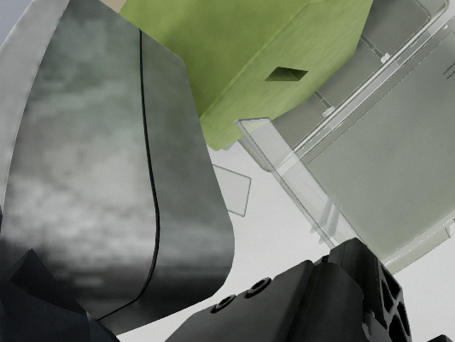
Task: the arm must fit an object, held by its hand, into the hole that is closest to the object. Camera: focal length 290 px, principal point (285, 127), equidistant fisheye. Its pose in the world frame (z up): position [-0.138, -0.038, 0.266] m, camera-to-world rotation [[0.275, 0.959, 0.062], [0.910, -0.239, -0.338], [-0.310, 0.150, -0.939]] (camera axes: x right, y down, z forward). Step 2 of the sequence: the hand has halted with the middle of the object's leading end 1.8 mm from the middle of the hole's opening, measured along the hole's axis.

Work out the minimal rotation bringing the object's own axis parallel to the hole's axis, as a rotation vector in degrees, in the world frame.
[-1, 2, 4]
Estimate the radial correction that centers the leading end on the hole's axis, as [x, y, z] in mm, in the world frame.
[-11.9, 23.0, 1.3]
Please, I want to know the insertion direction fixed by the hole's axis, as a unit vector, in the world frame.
[-0.89, -0.46, 0.00]
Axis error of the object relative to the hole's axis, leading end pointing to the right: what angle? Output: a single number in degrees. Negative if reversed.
4
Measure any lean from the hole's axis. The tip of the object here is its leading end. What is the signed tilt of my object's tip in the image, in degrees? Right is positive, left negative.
4°
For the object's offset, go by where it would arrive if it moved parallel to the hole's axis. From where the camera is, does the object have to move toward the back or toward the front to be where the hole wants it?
front
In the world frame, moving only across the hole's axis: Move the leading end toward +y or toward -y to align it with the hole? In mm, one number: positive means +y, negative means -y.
23.0
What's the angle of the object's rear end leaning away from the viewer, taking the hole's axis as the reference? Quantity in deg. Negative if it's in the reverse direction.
-1
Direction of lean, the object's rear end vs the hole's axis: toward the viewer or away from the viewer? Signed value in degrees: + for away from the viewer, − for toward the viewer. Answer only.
-1
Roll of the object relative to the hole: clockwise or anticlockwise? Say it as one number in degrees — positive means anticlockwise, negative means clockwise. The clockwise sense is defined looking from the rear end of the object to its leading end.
-6
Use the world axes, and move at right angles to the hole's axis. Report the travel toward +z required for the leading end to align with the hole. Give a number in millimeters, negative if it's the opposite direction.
1.3
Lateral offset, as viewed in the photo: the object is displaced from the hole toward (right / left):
Left
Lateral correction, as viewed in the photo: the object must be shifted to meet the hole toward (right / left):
Right
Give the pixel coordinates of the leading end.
(253, 119)
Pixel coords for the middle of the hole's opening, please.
(290, 75)
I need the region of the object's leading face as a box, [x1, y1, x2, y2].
[233, 116, 269, 122]
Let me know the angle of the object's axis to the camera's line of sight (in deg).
79°
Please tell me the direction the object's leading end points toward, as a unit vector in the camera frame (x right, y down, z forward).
[-0.60, -0.79, 0.11]
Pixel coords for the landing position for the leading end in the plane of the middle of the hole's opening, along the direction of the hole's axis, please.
(251, 116)
